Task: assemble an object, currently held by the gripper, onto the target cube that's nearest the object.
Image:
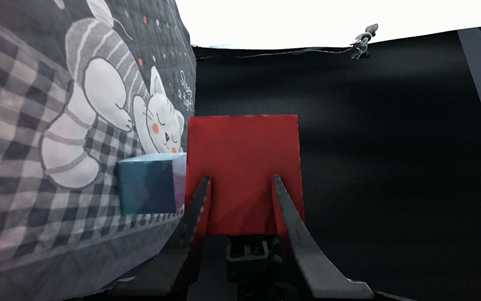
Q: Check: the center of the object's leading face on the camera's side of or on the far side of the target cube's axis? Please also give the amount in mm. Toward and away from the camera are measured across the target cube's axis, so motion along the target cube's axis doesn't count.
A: Unclear from this view: somewhere between 26.0 mm to the camera's side and 10.0 mm to the camera's side. A closer look or another angle would help.

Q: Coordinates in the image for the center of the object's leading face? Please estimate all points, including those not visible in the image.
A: (200, 174)

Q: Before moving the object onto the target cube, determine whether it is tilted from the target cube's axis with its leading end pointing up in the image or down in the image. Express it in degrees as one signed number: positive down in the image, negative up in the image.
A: -1

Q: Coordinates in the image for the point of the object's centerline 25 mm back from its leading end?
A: (221, 174)

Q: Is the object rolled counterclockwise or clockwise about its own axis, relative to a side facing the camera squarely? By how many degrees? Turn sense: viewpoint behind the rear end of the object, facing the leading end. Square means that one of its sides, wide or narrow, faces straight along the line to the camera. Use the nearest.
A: 3 degrees clockwise

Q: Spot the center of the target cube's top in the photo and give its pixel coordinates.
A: (183, 179)

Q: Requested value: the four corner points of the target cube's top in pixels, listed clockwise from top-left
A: (172, 159), (189, 152), (192, 193), (176, 213)

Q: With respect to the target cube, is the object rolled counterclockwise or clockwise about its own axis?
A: Clockwise

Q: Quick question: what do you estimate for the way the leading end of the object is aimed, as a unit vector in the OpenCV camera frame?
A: [-1.00, 0.01, 0.02]

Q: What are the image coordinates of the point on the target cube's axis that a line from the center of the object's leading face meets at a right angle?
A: (203, 178)

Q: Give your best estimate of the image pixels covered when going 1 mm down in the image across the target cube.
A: 0.8

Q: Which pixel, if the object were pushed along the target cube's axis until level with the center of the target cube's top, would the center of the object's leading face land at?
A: (178, 175)
